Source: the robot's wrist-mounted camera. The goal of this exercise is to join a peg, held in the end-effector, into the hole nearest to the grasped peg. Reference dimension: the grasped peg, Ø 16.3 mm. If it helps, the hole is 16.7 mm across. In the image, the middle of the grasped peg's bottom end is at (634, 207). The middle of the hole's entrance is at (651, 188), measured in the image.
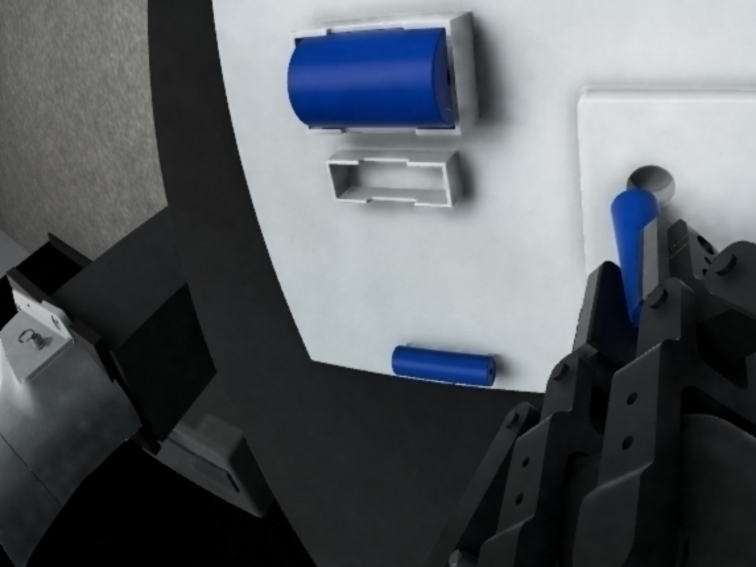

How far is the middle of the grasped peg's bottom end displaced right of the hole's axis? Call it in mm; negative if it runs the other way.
-5.4
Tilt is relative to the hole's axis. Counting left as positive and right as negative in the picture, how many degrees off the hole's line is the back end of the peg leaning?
-10°
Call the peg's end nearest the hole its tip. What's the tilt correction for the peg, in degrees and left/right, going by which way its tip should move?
10° right
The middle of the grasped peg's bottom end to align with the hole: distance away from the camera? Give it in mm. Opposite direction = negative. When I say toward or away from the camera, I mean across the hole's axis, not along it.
-4.9
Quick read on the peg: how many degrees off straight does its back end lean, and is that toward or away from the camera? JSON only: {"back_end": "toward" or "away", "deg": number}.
{"back_end": "away", "deg": 9}
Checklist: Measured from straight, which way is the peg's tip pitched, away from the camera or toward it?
The tip is pitched 9° toward the camera.
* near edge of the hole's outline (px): (652, 165)
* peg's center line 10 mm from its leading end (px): (638, 225)
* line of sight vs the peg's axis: 38°
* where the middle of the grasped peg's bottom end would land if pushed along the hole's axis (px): (634, 199)
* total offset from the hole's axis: 7.3 mm
